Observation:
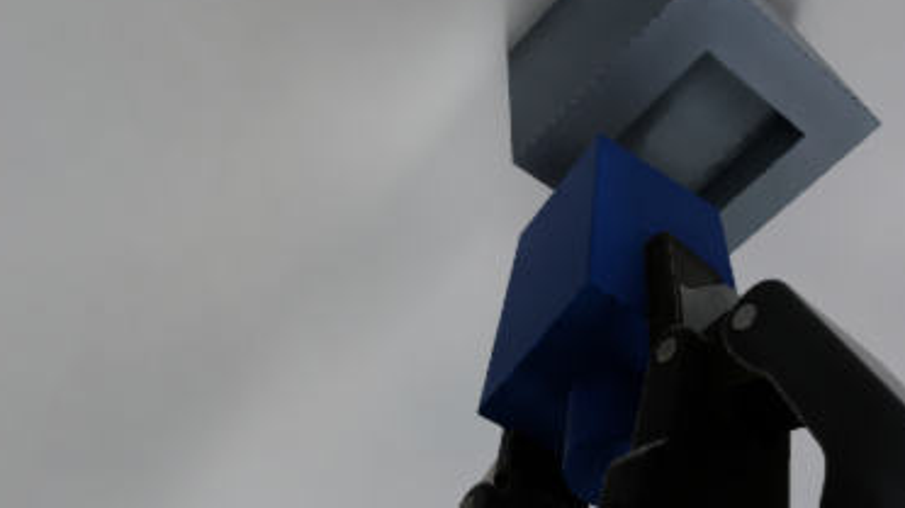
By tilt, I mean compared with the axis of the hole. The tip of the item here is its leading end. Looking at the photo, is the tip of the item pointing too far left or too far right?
It's pointing too far right.
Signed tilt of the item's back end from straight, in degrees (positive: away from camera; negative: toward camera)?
-9°
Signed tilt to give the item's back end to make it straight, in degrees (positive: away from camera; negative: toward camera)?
+9°
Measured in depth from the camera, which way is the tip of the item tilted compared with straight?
Away from the camera
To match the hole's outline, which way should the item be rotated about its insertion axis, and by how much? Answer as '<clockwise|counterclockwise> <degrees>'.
clockwise 8
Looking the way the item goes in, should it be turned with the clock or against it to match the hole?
With it
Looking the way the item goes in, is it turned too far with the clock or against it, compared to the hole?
Against it
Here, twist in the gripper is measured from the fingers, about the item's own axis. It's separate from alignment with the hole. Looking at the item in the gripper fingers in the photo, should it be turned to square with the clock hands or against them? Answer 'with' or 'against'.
with
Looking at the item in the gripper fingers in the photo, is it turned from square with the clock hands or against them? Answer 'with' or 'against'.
against
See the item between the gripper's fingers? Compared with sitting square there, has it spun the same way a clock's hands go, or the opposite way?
It has spun the opposite way to a clock's hands, by 8°.
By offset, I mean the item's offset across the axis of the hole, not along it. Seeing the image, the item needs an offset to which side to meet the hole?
The right
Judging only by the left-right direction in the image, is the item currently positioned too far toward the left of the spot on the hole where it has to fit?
Yes
